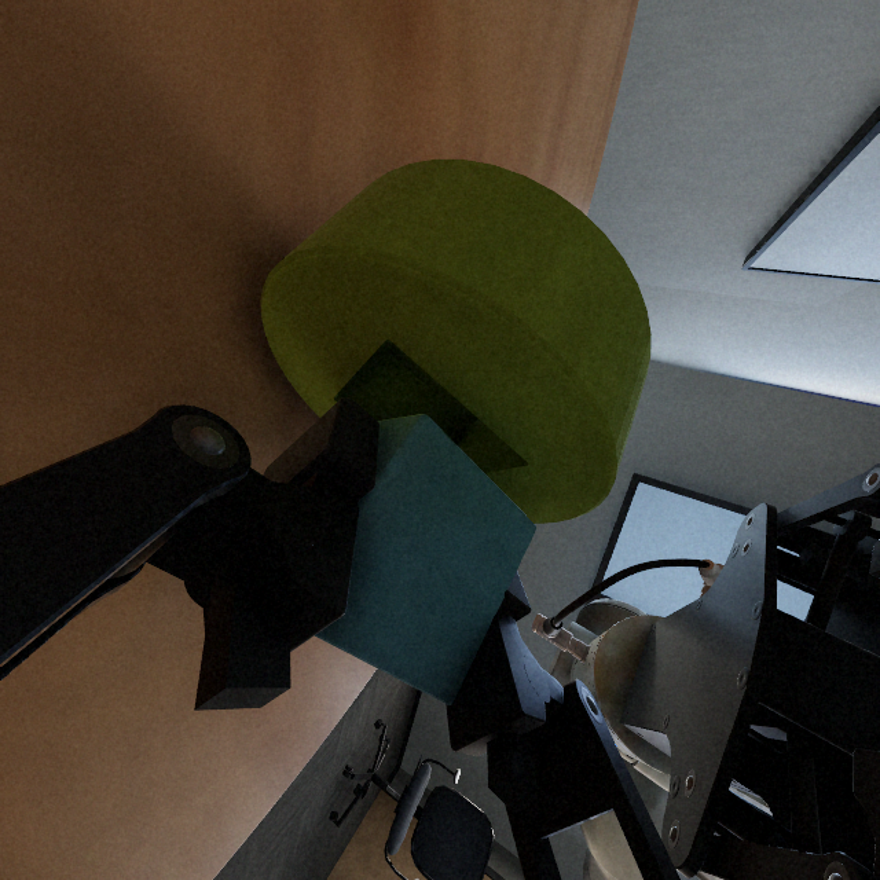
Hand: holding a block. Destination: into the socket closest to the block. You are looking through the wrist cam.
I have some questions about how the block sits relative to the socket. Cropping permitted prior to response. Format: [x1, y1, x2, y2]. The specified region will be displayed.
[280, 270, 720, 710]
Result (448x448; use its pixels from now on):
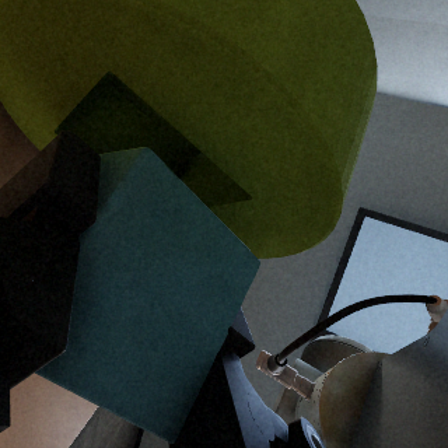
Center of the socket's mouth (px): (141, 161)
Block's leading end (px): (157, 205)
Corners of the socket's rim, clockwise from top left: (109, 69), (254, 198), (161, 215), (53, 131)
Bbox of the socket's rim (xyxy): [53, 69, 254, 215]
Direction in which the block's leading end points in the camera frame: [0.51, -0.77, 0.38]
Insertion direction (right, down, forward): [0.46, -0.77, 0.44]
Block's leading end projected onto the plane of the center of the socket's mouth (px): (169, 183)
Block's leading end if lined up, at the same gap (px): (128, 182)
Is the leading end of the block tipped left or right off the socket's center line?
Right
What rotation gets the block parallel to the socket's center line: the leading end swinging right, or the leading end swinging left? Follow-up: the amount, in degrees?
Left, 2.7°
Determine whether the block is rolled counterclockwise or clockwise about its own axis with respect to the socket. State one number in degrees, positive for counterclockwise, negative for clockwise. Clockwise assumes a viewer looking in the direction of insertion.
-9.0
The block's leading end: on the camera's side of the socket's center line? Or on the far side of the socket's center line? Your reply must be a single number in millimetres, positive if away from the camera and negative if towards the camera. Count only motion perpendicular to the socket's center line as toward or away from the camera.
2.2
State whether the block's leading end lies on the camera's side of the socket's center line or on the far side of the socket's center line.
Far side
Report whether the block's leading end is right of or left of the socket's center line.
Right
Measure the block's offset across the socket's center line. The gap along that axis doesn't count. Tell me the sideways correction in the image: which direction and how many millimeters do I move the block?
Left, 6.8 mm
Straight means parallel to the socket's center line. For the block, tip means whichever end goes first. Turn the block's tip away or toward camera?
away
